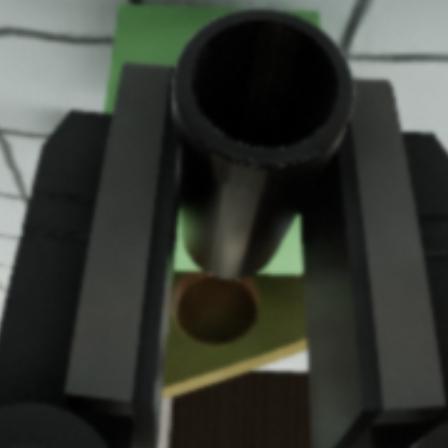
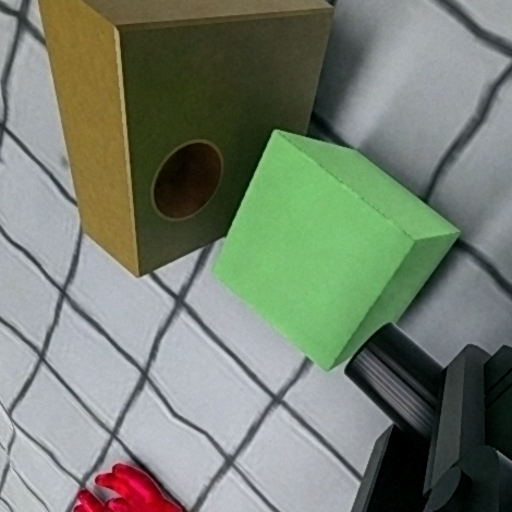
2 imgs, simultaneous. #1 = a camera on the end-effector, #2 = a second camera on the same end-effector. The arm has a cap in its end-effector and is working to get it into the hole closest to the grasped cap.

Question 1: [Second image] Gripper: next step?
Tilt the cap's back end 4 degrees toward the top of the picture and 2 degrees toward the viewer, pivoting on its leading end. Shift the cap 3.2 mm toward the top of the picture and 1.1 mm toward the viewer. Then guide it straight in.
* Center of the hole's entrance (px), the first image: (215, 303)
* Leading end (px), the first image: (230, 233)
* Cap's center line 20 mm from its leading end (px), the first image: (242, 180)
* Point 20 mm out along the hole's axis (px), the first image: (212, 280)
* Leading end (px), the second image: (366, 346)
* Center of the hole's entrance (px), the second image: (189, 182)
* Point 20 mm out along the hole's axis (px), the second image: (261, 240)
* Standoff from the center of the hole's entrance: 49.9 mm
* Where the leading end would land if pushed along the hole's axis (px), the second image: (182, 196)
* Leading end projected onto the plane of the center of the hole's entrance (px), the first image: (232, 306)
